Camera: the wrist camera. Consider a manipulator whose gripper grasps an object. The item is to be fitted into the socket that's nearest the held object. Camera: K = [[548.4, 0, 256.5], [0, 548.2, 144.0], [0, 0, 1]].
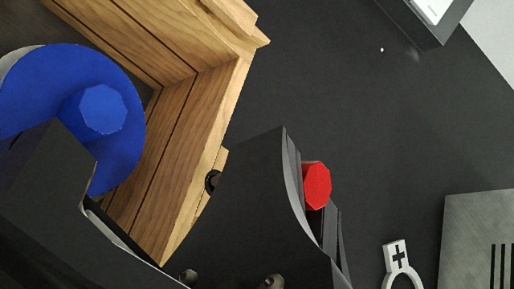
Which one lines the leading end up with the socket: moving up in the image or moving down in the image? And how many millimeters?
down, 1.2 mm
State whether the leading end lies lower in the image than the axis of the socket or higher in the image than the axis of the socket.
higher
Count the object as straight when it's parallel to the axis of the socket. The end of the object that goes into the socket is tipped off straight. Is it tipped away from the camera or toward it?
toward
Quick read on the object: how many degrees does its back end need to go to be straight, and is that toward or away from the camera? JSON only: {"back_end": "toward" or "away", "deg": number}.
{"back_end": "toward", "deg": 2}
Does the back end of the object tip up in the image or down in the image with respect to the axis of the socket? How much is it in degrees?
down, 9 deg
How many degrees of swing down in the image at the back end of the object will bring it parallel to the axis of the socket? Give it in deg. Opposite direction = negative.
-9
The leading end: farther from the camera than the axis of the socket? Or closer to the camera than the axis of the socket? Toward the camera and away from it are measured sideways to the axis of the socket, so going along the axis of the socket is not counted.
closer
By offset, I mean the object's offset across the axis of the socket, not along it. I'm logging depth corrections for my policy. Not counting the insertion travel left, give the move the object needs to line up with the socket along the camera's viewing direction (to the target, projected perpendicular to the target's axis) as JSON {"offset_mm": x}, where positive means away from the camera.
{"offset_mm": 4.0}
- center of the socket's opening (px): [215, 184]
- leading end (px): [213, 181]
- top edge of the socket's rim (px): [214, 174]
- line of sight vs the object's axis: 44 deg
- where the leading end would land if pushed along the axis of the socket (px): [207, 182]
